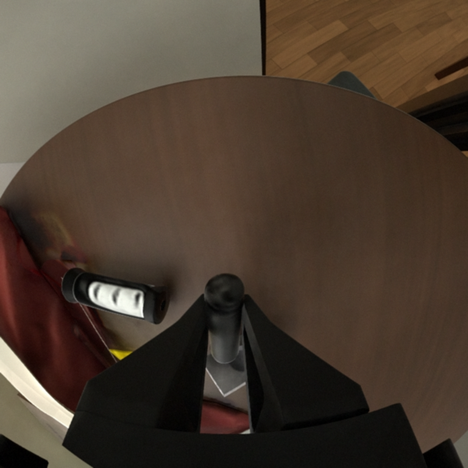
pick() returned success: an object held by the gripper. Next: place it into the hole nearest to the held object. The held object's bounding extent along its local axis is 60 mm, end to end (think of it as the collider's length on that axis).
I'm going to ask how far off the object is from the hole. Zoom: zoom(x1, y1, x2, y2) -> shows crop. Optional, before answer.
zoom(150, 280, 280, 410)
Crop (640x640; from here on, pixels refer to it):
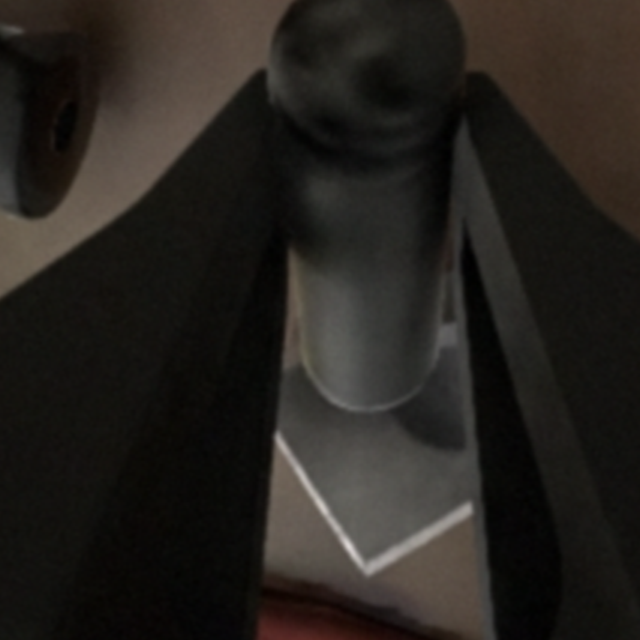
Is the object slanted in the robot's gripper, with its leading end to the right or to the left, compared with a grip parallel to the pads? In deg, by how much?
0°
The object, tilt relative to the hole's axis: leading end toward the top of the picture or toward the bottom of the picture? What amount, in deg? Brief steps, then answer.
Leading end at [369, 365]
50 mm back along its center line: [362, 98]
If it were straight, that would be at [357, 224]
The difference has a component of 133.9 px toward the top of the picture
At about 10.32 px/mm, that's 133.9 / 10.32 = 13.0 mm
Its rear end leans asin(13.0 / 50) = 15° that way, so its leading end points toward the bottom of the picture
=> Down, 15°
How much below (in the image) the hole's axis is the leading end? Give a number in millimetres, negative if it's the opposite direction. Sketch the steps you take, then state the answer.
Leading end at [369, 365], hole at [457, 385]
Gap along the axis ≈ 3.4 mm
Pushed straight in, it lands at [369, 372]
Its miss has a component of 13.4 px toward the top of the picture
Scale that way ≈ 7.49 px/mm
Offset = 13.4 / 7.49 = 1.8 mm
=> -1.8
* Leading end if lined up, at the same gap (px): [458, 379]
